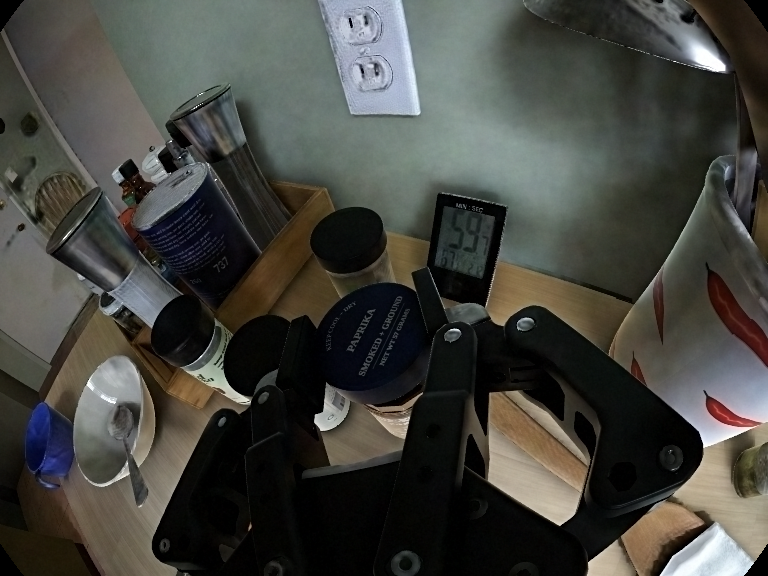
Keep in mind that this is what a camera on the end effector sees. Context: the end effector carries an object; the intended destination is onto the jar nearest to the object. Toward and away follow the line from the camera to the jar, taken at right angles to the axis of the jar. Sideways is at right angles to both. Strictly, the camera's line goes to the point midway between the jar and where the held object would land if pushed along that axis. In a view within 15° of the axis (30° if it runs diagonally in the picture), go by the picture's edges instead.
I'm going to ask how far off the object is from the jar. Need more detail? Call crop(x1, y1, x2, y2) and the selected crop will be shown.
crop(270, 250, 460, 440)
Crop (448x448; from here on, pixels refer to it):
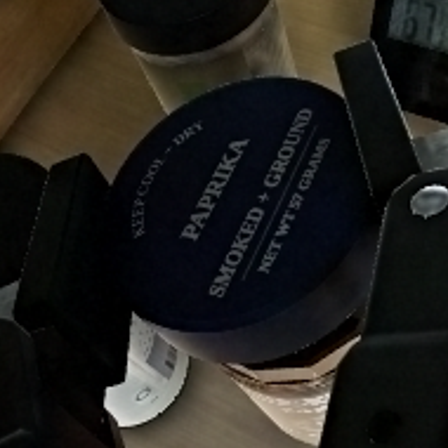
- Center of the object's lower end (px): (258, 231)
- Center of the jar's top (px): (279, 267)
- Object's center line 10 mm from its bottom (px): (235, 201)
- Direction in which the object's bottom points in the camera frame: [0.37, 0.64, 0.68]
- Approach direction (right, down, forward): [0.19, 0.57, 0.80]
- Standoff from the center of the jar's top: 22 mm
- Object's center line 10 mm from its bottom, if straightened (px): (245, 206)
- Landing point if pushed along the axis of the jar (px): (280, 277)

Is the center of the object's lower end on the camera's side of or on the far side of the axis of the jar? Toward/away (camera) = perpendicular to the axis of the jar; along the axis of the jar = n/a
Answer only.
Camera's side

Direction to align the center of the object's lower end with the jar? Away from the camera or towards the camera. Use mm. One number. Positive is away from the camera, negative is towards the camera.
+2

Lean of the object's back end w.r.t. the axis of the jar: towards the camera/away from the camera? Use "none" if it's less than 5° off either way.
Away

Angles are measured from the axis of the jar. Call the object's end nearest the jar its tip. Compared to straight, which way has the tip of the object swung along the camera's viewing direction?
Toward the camera

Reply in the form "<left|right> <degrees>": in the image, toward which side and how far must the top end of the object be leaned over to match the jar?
right 7

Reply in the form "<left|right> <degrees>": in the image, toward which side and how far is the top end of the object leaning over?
left 7
